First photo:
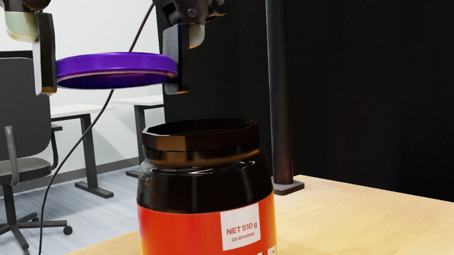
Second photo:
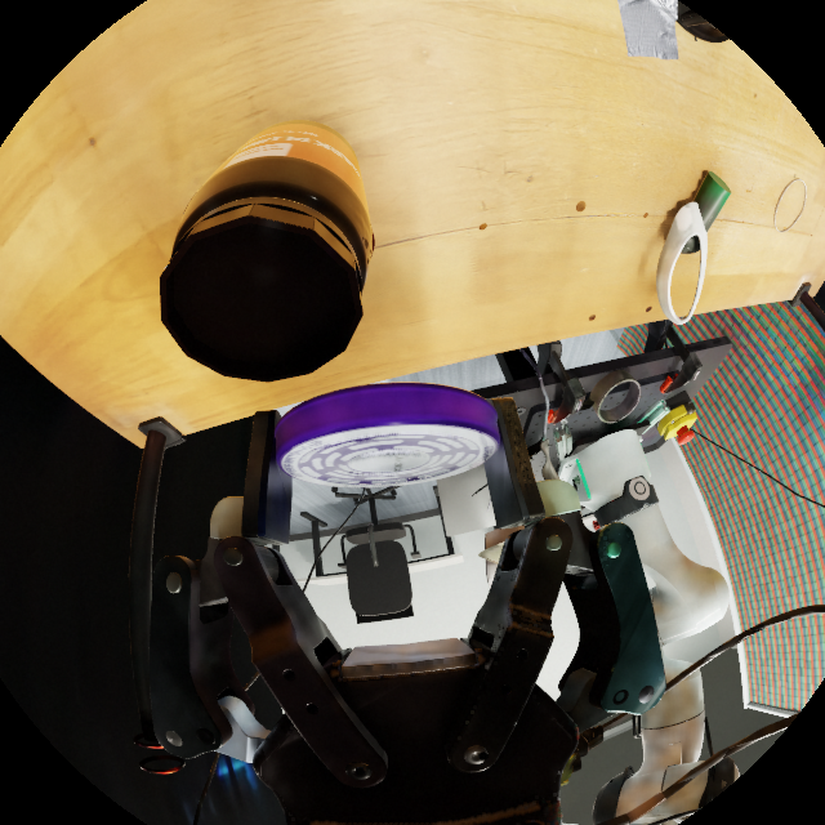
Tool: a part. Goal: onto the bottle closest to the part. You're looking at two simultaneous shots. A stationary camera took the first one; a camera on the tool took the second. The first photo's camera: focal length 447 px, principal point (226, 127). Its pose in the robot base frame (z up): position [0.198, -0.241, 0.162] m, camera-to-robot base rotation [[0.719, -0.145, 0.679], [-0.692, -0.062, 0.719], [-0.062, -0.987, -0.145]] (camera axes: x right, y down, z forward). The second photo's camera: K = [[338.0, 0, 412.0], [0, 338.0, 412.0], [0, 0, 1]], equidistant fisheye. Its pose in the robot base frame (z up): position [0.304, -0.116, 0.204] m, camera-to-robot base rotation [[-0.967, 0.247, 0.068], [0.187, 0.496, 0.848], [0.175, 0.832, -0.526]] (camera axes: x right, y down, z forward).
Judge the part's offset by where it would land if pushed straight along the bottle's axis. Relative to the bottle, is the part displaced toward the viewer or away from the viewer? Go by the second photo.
Away from the viewer
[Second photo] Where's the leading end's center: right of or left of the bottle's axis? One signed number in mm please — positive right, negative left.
+37.0
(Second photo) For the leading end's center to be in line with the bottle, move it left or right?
Left
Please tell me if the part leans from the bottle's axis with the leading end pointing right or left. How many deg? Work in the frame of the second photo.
Right, 2°
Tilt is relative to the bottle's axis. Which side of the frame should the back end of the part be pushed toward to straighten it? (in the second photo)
Right
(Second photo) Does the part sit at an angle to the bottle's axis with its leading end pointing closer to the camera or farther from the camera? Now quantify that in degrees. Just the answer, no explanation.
Closer, 9°
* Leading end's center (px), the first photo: (115, 81)
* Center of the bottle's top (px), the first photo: (200, 125)
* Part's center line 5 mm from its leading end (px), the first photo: (114, 72)
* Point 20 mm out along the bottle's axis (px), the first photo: (197, 86)
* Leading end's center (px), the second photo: (386, 435)
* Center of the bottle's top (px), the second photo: (257, 315)
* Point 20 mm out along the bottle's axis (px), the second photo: (247, 369)
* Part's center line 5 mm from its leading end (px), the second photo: (388, 451)
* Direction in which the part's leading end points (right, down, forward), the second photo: [-0.10, -0.91, 0.40]
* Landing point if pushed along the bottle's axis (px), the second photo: (377, 372)
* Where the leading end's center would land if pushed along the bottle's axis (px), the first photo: (119, 127)
